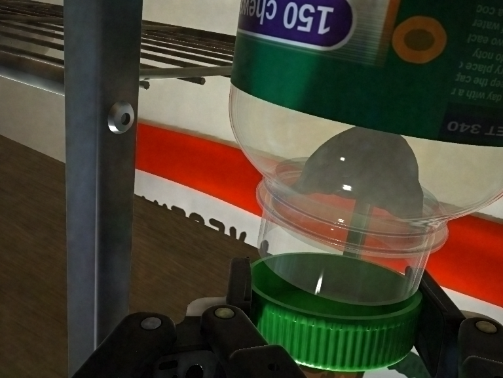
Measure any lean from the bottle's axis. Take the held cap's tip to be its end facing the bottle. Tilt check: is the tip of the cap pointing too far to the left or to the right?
left
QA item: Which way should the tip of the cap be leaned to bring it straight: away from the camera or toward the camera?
The tip should be leaned 10° toward the camera.
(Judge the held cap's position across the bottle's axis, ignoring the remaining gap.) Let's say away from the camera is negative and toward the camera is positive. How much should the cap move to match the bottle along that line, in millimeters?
+9.5 mm
